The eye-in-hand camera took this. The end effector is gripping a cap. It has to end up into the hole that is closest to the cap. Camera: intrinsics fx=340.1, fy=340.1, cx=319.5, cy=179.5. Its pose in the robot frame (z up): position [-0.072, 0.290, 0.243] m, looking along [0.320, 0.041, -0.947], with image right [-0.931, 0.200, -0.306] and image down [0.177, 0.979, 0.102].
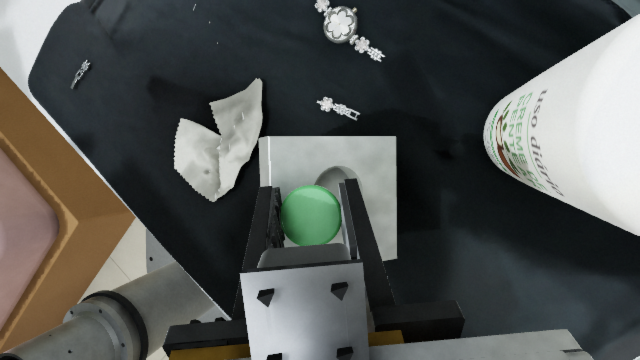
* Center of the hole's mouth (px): (338, 193)
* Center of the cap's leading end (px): (312, 212)
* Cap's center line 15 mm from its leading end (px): (311, 214)
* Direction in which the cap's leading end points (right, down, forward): [0.01, 0.02, 1.00]
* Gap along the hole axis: 10.5 mm
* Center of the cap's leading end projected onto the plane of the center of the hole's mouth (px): (305, 210)
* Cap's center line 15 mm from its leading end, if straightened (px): (323, 216)
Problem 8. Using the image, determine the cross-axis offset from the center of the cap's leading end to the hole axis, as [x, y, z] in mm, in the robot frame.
[-17.9, -5.1, -15.0]
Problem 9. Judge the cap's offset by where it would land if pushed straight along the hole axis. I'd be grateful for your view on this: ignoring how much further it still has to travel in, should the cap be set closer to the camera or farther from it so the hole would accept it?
farther
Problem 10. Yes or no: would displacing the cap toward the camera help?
No
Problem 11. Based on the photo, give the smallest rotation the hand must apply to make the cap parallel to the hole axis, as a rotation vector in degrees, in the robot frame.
[-8, -23, -4]
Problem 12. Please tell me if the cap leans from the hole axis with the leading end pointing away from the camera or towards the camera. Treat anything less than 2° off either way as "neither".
Away
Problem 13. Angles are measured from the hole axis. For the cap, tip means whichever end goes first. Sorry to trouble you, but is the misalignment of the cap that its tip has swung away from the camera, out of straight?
Yes
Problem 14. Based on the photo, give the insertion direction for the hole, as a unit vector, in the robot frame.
[0.66, -0.10, -0.75]
